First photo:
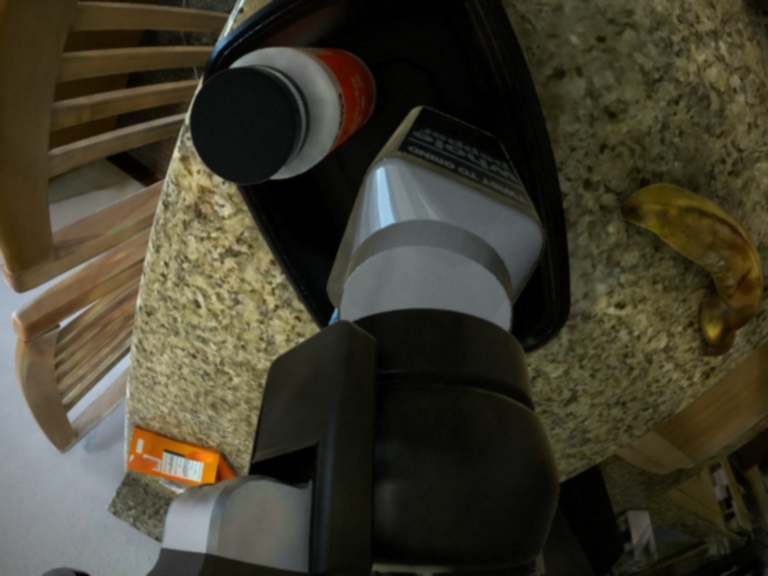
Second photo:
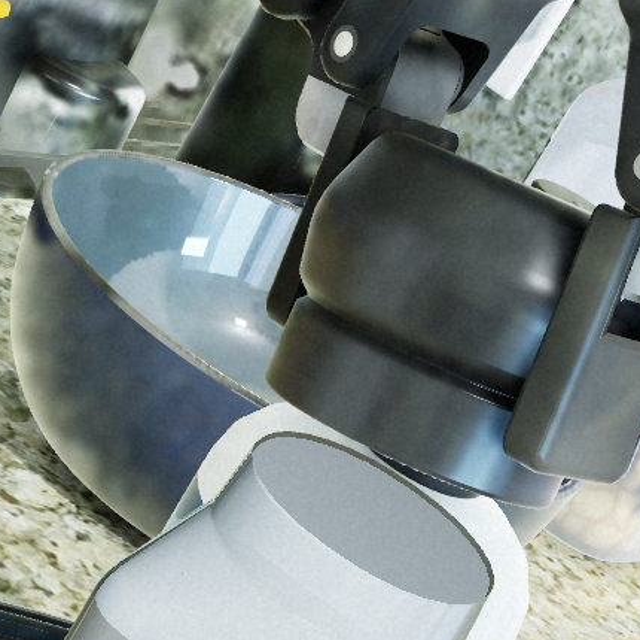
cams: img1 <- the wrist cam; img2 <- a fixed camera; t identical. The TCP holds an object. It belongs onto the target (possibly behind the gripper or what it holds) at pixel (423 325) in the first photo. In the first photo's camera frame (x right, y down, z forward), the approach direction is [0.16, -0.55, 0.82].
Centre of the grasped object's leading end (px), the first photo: (420, 374)
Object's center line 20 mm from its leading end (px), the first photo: (419, 458)
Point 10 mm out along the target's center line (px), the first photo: (419, 354)
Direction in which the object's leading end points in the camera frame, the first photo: [0.06, -0.72, 0.69]
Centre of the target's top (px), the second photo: (374, 513)
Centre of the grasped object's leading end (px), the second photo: (405, 442)
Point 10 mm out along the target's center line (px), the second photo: (408, 460)
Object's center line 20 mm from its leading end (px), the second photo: (459, 321)
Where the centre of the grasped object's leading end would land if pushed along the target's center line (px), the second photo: (371, 495)
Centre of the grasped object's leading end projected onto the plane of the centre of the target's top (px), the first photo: (424, 344)
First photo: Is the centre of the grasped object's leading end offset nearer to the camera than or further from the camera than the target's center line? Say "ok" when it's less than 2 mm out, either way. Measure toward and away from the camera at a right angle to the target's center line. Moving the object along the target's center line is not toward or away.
Further
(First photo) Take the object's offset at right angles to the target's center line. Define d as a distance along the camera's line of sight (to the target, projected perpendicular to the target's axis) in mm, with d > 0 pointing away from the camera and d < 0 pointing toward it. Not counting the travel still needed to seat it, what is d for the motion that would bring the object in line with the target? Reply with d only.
-6.0
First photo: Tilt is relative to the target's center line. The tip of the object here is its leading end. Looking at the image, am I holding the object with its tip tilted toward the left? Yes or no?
Yes
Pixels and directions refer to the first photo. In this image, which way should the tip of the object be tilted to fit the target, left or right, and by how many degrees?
Right, 6 degrees
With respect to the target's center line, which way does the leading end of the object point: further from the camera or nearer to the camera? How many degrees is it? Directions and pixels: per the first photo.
13° nearer
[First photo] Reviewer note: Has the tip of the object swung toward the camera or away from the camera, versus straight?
The tip has swung 13° toward the camera.
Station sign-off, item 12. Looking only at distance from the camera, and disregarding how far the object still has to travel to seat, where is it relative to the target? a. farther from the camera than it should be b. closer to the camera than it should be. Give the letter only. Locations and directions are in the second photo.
a
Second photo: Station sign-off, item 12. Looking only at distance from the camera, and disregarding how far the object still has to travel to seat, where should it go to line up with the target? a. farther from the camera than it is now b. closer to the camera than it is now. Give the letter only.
b
